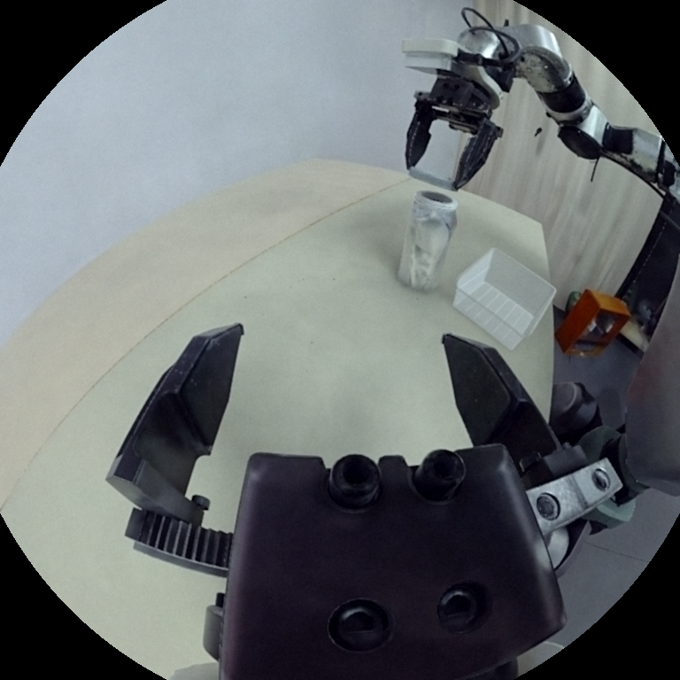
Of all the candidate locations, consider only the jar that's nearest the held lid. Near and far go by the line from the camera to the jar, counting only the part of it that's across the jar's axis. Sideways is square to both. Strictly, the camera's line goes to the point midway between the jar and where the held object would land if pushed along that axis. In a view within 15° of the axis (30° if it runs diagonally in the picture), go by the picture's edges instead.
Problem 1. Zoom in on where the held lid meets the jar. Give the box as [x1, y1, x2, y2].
[400, 140, 500, 240]
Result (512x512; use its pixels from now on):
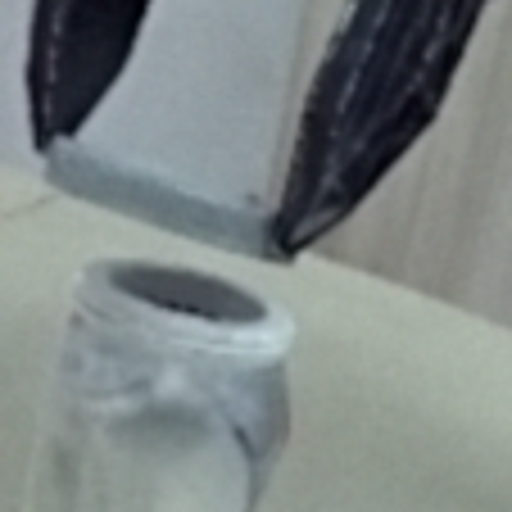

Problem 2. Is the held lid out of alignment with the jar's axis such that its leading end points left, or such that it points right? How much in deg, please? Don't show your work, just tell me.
left, 6°

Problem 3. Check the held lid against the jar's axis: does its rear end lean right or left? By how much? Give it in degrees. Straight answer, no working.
right, 6°

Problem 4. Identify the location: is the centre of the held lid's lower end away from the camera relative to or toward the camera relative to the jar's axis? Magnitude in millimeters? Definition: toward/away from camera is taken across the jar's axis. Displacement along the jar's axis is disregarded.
Can't tell exactly from this view: probably between 16.0 mm toward and 1.0 mm toward. A closer look or another angle would help.

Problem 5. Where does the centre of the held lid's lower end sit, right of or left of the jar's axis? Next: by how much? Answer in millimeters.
left, 6.1 mm

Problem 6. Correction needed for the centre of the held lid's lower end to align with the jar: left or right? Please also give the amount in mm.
right, 6.1 mm

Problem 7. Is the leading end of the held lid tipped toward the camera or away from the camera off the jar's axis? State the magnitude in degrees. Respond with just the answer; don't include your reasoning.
toward, 8°
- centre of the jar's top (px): (187, 291)
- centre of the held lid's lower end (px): (169, 220)
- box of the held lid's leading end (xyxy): [41, 179, 295, 268]
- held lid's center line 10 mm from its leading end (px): (183, 173)
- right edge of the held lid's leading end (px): (295, 266)
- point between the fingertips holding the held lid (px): (165, 204)
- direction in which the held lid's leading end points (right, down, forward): [-0.16, 0.71, 0.68]
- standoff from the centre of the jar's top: 16.2 mm
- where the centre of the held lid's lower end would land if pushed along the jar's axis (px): (155, 296)
